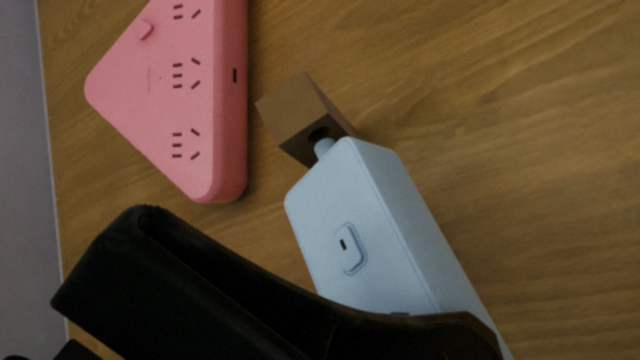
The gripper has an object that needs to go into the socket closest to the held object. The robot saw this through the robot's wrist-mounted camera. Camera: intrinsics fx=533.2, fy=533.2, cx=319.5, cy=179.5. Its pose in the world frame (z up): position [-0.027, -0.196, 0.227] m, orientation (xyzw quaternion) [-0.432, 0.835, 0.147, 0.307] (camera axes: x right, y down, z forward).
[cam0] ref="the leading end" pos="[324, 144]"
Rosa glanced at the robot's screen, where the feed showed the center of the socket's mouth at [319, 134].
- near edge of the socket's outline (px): [316, 129]
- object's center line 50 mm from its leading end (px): [372, 246]
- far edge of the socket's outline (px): [321, 139]
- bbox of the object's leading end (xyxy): [313, 137, 334, 152]
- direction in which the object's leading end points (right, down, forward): [-0.35, -0.77, 0.53]
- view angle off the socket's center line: 63 degrees
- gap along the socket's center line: 3 mm
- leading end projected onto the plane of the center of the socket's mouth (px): [320, 139]
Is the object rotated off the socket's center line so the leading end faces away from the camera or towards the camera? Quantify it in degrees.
away, 9 degrees
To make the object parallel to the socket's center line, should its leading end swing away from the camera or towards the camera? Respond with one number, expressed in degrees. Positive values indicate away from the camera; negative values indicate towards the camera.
-9
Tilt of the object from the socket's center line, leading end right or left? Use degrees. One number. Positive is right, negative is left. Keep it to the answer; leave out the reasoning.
3
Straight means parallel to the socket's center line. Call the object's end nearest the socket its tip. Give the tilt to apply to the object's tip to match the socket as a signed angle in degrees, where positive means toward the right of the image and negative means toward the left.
-3°
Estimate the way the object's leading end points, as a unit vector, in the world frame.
[0.99, 0.04, -0.17]
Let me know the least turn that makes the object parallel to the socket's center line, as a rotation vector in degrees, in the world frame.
[0, -10, -2]
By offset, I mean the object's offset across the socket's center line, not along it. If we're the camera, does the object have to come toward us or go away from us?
toward us
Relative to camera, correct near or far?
Near
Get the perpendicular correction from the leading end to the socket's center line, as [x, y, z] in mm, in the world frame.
[0.0, -2.5, 3.6]
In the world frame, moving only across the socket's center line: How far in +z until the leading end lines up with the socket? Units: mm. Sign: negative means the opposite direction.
4
